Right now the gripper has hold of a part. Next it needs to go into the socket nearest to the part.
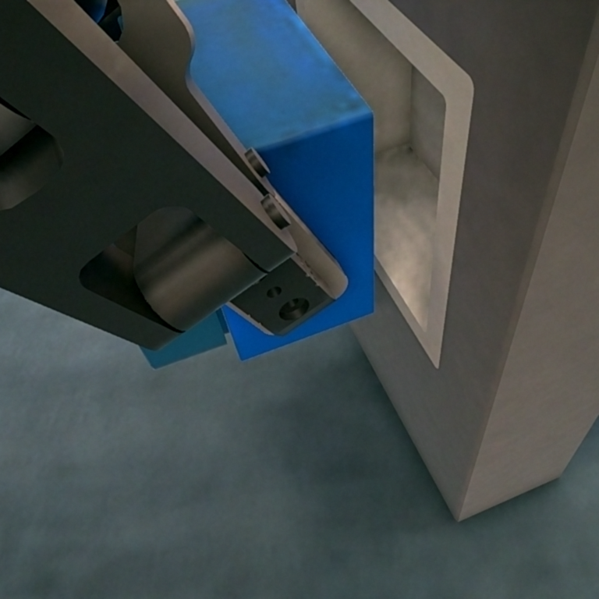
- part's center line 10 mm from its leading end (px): (285, 163)
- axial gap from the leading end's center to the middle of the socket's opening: 7 mm
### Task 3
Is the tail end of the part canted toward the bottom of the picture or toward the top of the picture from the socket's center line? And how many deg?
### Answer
up, 1°
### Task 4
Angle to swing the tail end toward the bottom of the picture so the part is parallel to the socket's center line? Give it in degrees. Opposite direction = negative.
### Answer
+1
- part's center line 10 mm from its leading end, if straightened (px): (285, 164)
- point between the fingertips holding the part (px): (256, 206)
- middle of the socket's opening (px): (364, 149)
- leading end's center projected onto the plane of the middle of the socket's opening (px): (348, 142)
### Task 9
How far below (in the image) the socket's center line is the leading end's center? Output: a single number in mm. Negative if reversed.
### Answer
-3
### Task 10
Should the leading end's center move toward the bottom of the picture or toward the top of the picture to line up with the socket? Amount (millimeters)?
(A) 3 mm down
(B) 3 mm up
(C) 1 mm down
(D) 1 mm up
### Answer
A
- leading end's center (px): (322, 151)
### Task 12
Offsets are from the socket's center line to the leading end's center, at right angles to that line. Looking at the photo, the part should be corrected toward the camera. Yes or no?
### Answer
Yes
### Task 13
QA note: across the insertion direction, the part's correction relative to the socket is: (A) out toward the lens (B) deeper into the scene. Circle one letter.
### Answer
A
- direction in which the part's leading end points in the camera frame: [0.93, -0.34, 0.13]
